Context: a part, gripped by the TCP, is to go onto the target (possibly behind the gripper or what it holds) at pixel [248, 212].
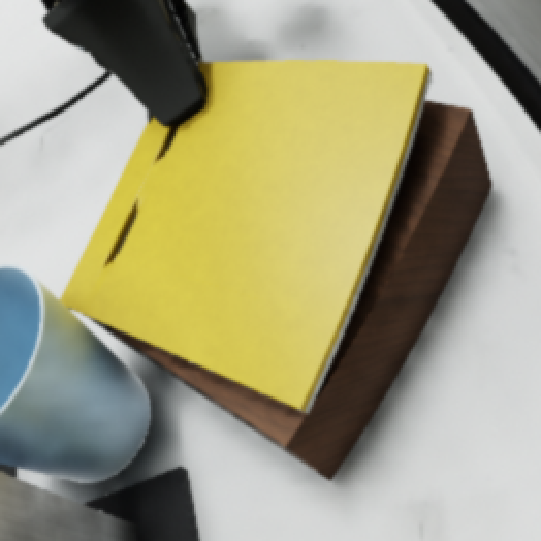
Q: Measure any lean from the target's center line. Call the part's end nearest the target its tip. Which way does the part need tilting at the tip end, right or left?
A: Left
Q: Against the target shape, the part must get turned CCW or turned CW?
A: CW
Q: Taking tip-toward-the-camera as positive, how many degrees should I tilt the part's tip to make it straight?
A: 3 degrees
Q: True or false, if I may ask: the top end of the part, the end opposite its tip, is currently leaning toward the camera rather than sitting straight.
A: True
